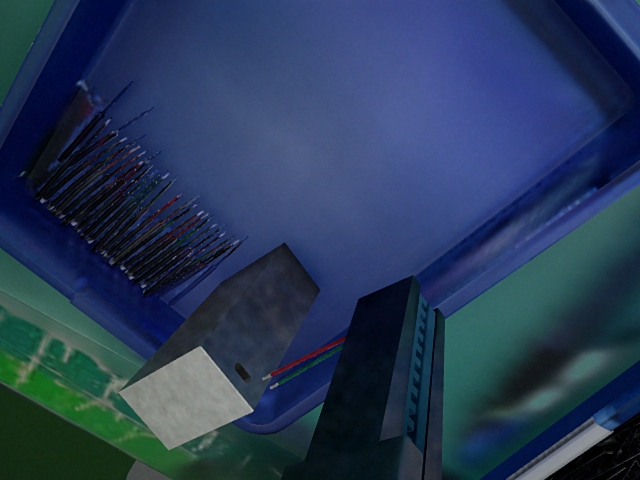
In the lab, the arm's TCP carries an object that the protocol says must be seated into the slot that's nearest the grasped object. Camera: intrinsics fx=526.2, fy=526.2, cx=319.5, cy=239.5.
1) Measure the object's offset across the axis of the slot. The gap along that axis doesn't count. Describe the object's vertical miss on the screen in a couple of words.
Too far down
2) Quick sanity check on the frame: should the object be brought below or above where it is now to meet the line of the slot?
Above
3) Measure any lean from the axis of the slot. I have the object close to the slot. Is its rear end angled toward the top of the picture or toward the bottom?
Top
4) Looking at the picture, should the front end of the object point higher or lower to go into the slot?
higher
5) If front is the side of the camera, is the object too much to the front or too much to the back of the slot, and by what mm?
Too much to the front, 1.9 mm.
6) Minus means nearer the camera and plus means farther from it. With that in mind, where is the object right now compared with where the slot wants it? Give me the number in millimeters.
-1.9 mm
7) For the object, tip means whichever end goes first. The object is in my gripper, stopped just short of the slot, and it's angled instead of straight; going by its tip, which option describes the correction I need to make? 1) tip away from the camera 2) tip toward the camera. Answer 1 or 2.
1
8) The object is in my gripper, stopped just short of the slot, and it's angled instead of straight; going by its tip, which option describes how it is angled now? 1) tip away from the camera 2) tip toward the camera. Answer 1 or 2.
2
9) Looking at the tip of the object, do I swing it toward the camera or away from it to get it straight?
Away
